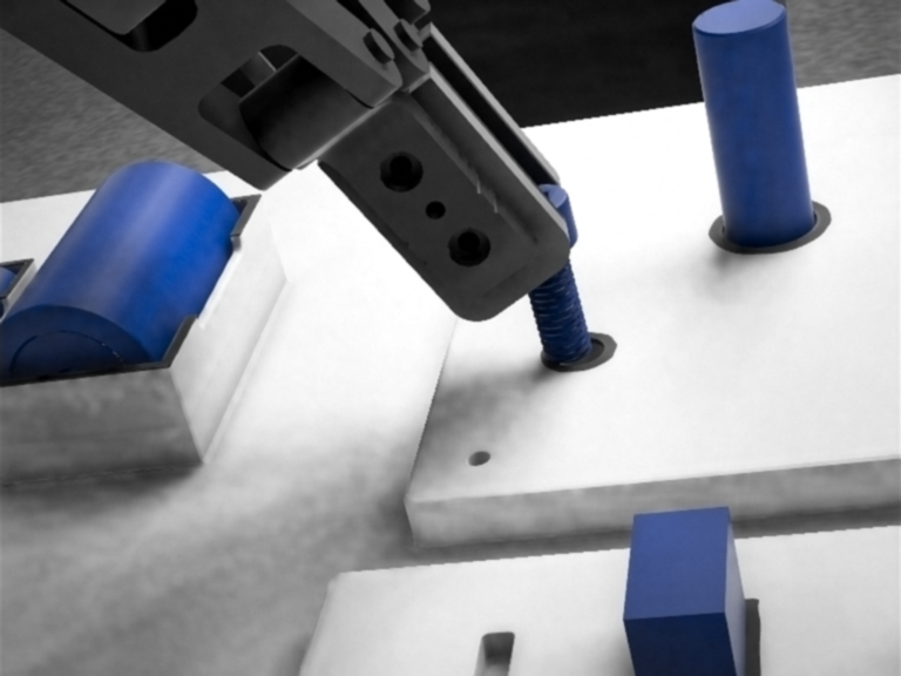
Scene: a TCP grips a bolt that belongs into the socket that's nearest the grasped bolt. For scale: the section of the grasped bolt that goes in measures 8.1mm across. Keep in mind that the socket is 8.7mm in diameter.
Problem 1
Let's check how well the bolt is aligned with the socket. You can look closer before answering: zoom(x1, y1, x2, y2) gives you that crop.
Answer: zoom(480, 260, 620, 400)
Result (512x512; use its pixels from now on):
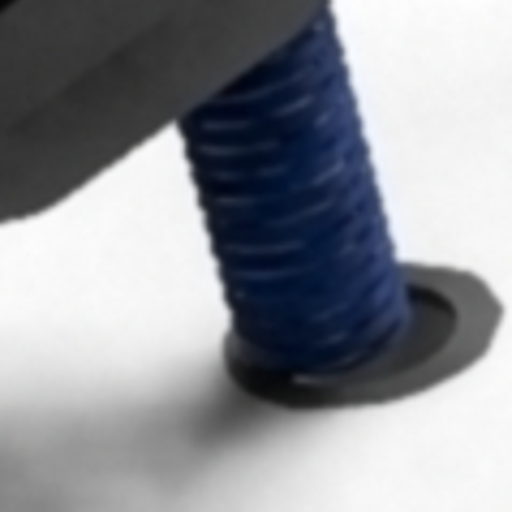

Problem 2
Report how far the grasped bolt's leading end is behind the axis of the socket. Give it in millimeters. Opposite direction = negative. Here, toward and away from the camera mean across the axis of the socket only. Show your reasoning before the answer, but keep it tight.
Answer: Bottom at (325, 335), socket at (362, 334)
Gap along the axis ≈ 0.5 mm
Pushed straight in, it lands at (327, 344)
Its miss has a component of 2.4 px toward the viewer
Scale that way ≈ 10.95 px/mm
Offset = 2.4 / 10.95 = 0.2 mm
So: -0.2

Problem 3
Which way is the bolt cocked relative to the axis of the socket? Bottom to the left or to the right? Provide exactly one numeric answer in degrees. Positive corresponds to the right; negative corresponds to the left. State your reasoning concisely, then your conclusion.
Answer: Bottom at (325, 335)
10 mm back along its center line: (275, 147)
If it were straight, that would be at (284, 146)
The difference has a component of 8.8 px to the left
At about 22.32 px/mm, that's 8.8 / 22.32 = 0.4 mm
Its rear end leans asin(0.4 / 10) = 2° that way, so its bottom points to the right
So: 2

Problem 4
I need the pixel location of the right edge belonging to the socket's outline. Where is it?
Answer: (457, 313)

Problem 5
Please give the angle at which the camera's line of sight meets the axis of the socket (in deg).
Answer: 60°

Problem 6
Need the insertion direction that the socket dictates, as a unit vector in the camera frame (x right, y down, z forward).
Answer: [0.22, 0.85, 0.48]

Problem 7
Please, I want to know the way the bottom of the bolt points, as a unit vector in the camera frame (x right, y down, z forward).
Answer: [0.26, 0.85, 0.46]
